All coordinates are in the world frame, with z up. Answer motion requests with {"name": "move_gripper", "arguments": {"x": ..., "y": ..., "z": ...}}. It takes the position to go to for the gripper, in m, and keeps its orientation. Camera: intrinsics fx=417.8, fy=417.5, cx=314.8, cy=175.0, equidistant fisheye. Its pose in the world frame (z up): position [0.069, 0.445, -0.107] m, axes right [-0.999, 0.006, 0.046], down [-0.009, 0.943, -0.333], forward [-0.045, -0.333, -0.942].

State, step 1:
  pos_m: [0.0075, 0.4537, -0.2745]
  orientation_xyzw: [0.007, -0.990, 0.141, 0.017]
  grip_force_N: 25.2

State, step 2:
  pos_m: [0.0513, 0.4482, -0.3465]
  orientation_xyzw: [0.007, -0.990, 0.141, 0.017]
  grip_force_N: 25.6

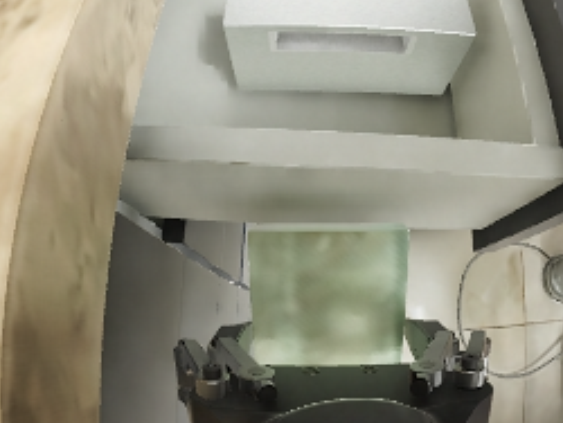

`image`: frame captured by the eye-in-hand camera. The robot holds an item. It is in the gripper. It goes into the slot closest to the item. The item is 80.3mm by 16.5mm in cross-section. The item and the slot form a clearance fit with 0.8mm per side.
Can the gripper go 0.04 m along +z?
{"name": "move_gripper", "arguments": {"x": 0.0513, "y": 0.4482, "z": -0.3065}}
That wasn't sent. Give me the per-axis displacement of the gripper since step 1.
[0.0438, -0.0055, -0.0720]
